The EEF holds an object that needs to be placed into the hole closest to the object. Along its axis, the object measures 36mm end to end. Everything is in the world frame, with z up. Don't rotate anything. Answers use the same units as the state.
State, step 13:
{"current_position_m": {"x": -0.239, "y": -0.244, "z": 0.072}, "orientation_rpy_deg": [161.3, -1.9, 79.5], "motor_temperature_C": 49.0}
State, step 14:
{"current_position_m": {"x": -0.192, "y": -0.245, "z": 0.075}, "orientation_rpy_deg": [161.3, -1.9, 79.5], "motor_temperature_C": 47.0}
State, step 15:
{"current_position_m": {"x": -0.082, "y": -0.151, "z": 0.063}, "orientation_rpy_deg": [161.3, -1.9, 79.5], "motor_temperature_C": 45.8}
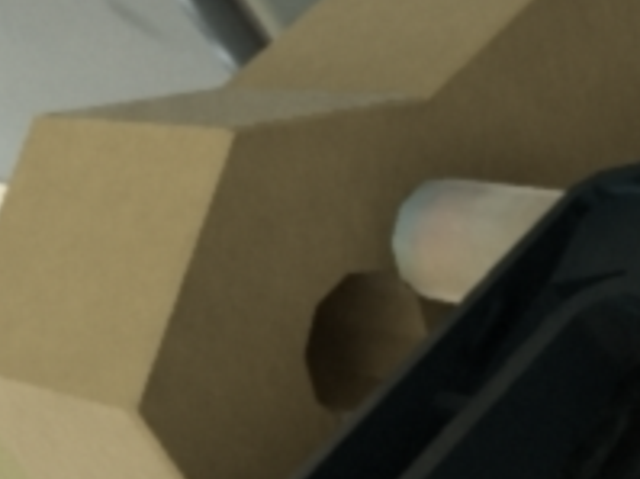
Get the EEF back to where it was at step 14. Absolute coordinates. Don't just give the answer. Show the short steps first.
Now at {"x": -0.082, "y": -0.151, "z": 0.063}
Move by {"x": -0.110, "y": -0.094, "z": 0.012}
x: -0.082 - 0.110 = -0.192
y: -0.151 - 0.094 = -0.245
z: 0.063 + 0.012 = 0.075
Answer: {"x": -0.192, "y": -0.245, "z": 0.075}
